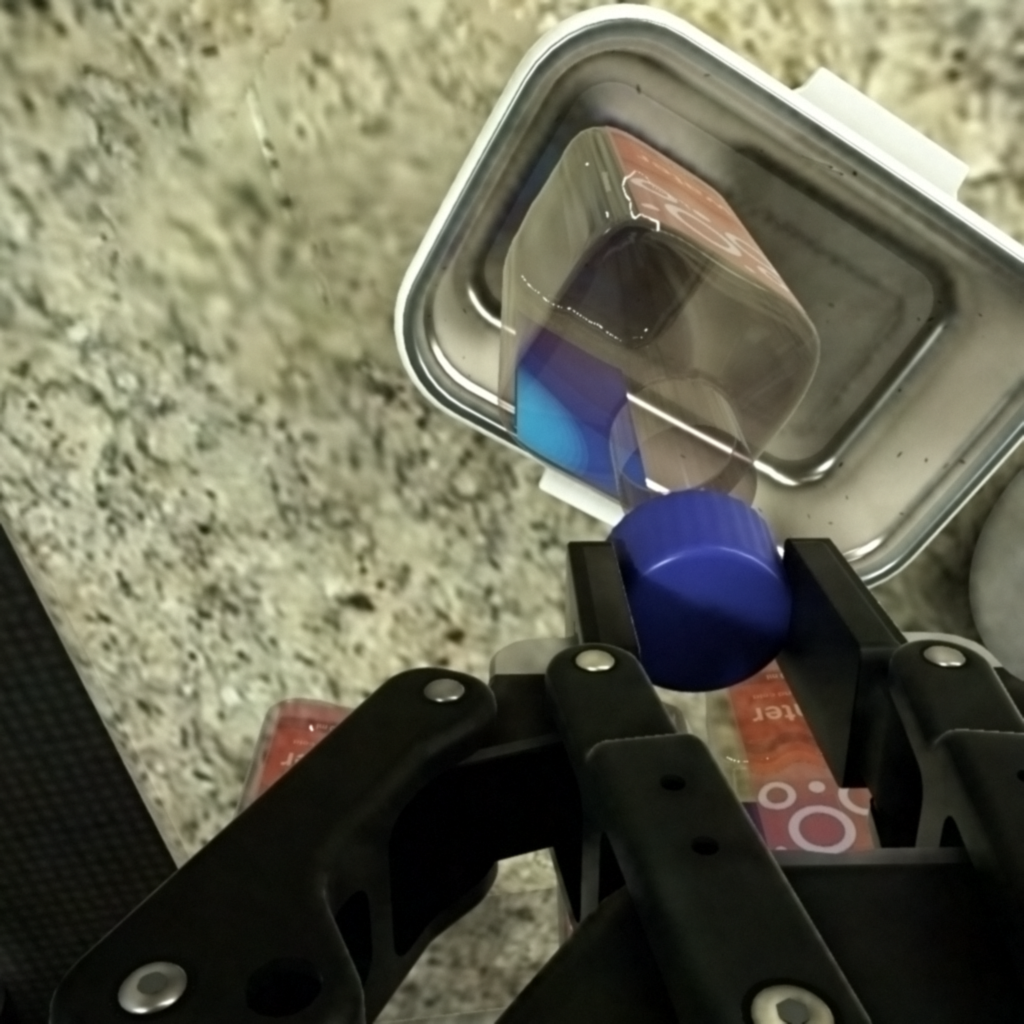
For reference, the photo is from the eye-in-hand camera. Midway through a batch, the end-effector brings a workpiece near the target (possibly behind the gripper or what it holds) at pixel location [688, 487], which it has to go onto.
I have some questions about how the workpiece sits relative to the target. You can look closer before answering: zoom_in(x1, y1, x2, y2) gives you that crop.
zoom_in(460, 410, 820, 770)
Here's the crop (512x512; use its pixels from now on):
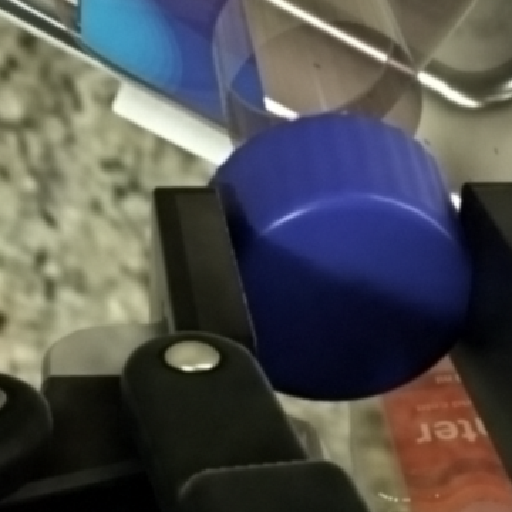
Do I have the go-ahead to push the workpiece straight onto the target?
No. Tilt the workpiece's rear end 2° toward the camera, pivoting on its leading end. Move the workpiece 0.0038 m right and 0.0053 m toward the camera. Then push it straight on.
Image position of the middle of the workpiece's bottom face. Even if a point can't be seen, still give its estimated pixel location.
(323, 222)
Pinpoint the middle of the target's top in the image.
(324, 110)
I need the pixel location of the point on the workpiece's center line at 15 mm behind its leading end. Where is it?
(342, 298)
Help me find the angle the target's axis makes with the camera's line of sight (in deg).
30°
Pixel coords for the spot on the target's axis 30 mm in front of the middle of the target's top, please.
(361, 237)
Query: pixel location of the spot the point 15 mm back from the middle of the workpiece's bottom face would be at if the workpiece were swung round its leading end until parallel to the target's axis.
(341, 294)
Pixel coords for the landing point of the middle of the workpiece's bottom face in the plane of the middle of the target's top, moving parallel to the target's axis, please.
(304, 151)
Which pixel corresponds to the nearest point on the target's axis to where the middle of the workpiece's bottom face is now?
(344, 179)
